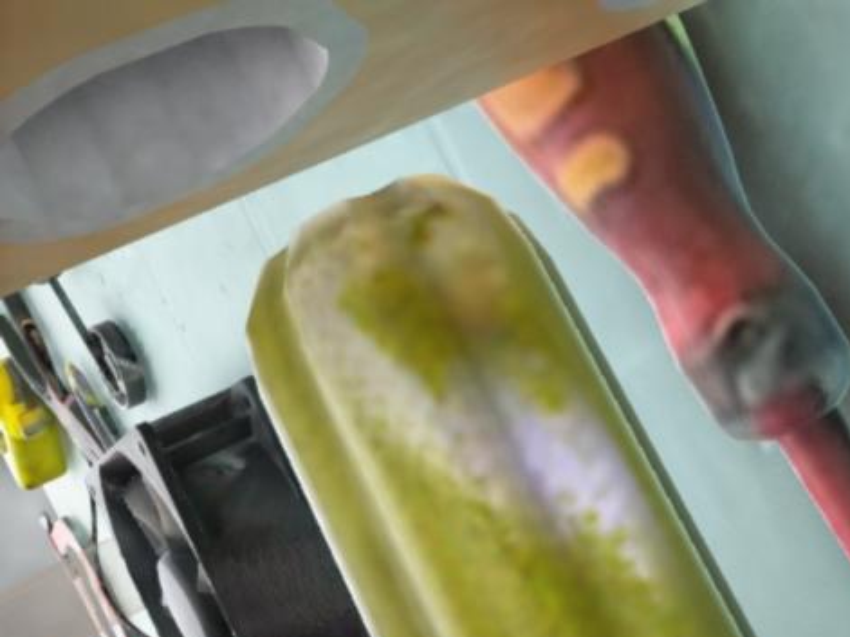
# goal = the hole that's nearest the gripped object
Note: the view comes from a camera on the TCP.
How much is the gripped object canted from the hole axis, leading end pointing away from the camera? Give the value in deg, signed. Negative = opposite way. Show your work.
If it were straight, the gripped object would be seen about 78° from end-on
It's seen about 70° from end-on
Its back end leans 78 - 70 = 8° nearer to the camera, so its leading end points further from the camera
So: 8
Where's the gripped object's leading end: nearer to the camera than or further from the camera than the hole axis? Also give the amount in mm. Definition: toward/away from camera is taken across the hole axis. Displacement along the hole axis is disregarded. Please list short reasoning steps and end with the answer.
Leading end at (360, 235), hole at (162, 133)
Gap along the axis ≈ 10.1 mm
Pushed straight in, it lands at (286, 91)
Its miss has a component of 15.7 px further from the camera
Scale that way ≈ 5.9 px/mm
Offset = 15.7 / 5.9 = 2.7 mm
So: 2.7 mm further
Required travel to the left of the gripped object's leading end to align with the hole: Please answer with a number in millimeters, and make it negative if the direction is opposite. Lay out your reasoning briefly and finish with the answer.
Leading end at (360, 235), hole at (162, 133)
Gap along the axis ≈ 10.1 mm
Pushed straight in, it lands at (286, 91)
Its miss has a component of 129.5 px to the right
Scale that way ≈ 16.65 px/mm
Offset = 129.5 / 16.65 = 7.8 mm
So: 7.8
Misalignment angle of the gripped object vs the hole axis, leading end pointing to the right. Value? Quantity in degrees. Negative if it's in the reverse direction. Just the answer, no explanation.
1
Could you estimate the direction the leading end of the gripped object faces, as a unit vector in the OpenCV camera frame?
[-0.45, -0.87, 0.23]
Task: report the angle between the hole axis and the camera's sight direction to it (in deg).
70
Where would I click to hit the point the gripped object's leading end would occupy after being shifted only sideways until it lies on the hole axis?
(239, 285)
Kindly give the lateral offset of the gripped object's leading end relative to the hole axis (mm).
8.2
